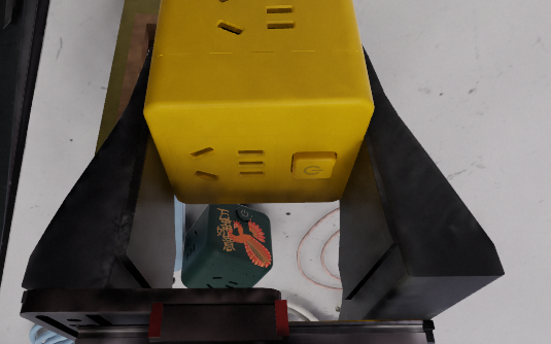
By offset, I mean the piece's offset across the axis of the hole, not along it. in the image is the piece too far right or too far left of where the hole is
too far right
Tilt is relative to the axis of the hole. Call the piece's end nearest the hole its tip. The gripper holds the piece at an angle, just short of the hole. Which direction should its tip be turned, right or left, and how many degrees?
Left, 8.0 degrees
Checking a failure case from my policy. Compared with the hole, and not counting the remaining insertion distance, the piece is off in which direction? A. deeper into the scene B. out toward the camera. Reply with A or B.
B
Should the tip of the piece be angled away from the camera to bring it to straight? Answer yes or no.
yes
